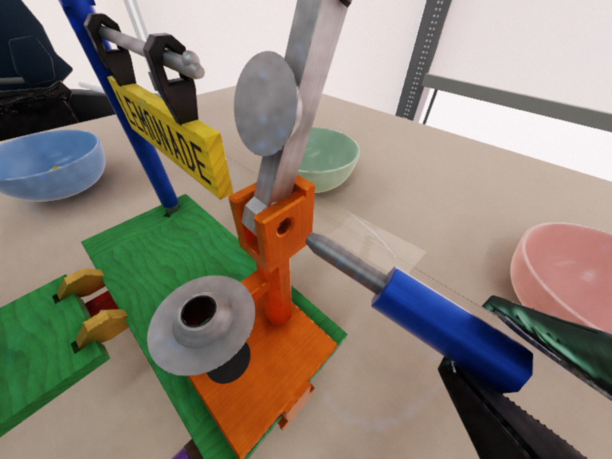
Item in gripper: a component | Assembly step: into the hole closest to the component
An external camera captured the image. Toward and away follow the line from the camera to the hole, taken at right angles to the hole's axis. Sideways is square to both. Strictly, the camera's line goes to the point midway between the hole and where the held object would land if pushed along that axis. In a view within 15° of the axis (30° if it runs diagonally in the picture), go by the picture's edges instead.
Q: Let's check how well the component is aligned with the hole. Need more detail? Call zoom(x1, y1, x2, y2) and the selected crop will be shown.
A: zoom(260, 180, 450, 370)
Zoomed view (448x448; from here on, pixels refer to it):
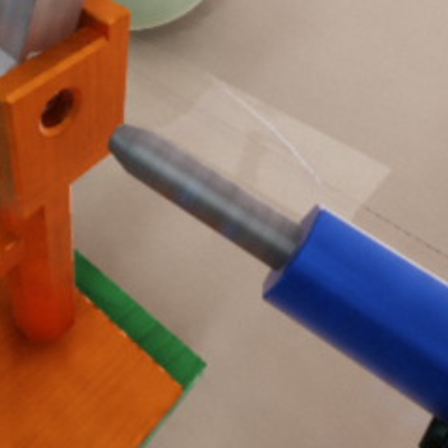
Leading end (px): (114, 135)
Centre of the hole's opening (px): (60, 111)
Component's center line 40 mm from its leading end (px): (419, 333)
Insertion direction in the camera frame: [-0.72, -0.51, 0.46]
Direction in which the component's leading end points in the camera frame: [-0.82, -0.52, 0.23]
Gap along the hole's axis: 11.9 mm
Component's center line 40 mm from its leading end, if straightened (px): (431, 365)
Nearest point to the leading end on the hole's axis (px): (122, 157)
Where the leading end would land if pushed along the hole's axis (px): (49, 87)
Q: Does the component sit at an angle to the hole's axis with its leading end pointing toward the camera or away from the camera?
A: Toward
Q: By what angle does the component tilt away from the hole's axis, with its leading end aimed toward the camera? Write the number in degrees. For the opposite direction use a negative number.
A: 14
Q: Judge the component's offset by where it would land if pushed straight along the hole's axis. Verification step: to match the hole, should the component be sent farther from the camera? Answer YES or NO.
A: YES
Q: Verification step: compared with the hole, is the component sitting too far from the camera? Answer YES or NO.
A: NO
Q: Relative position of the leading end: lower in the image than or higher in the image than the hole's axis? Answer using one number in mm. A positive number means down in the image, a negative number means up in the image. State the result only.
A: -1.6
